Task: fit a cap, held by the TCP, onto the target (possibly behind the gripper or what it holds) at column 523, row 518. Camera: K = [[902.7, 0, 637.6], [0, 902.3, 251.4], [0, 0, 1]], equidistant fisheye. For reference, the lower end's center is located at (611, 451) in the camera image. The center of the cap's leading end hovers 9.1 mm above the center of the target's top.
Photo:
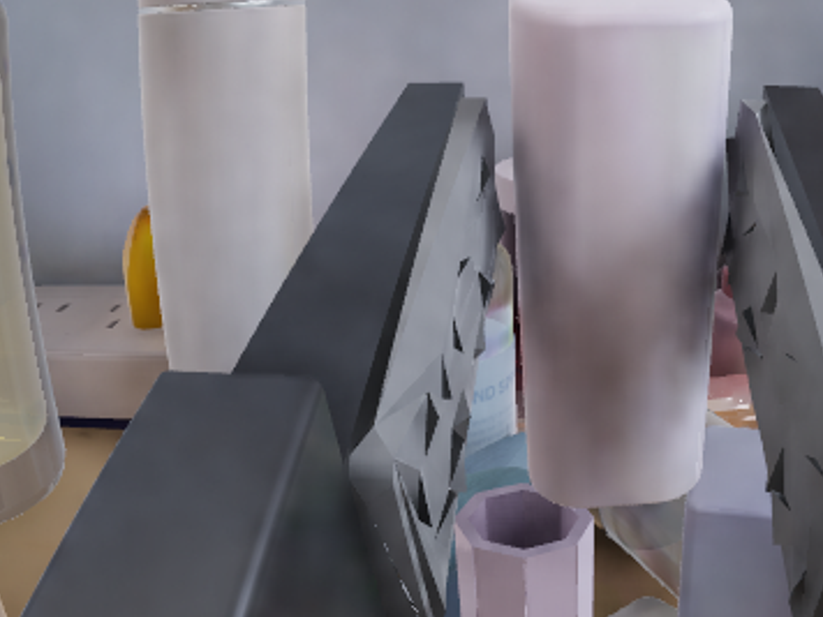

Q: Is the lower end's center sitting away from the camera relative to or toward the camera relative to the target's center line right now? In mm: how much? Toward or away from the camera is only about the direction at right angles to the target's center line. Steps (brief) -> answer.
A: Lower end at (611, 451), target at (523, 518)
Gap along the axis ≈ 9.1 mm
Pushed straight on, it lands at (610, 529)
Its miss has a component of 11.7 px toward the camera
Scale that way ≈ 5.33 px/mm
Offset = 11.7 / 5.33 = 2.2 mm
Answer: 2.2 mm toward
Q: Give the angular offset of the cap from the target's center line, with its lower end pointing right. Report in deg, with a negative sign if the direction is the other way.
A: 1
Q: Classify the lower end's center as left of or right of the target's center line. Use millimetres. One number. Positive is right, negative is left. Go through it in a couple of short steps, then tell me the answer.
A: Lower end at (611, 451), target at (523, 518)
Gap along the axis ≈ 9.1 mm
Pushed straight on, it lands at (610, 529)
Its miss has a component of 86.4 px right
Scale that way ≈ 9.89 px/mm
Offset = 86.4 / 9.89 = 8.7 mm
Answer: 8.7
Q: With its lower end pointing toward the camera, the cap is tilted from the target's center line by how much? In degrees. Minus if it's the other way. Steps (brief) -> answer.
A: If it were straight, the cap would be seen about 62° from end-on
It's seen about 50° from end-on
Its top leans 62 - 50 = 12° toward the camera, so its lower end points away from the camera
Answer: -12
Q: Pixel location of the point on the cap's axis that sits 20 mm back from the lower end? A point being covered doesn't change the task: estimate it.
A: (613, 267)
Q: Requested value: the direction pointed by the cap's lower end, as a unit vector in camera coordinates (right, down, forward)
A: [-0.02, 0.89, 0.45]
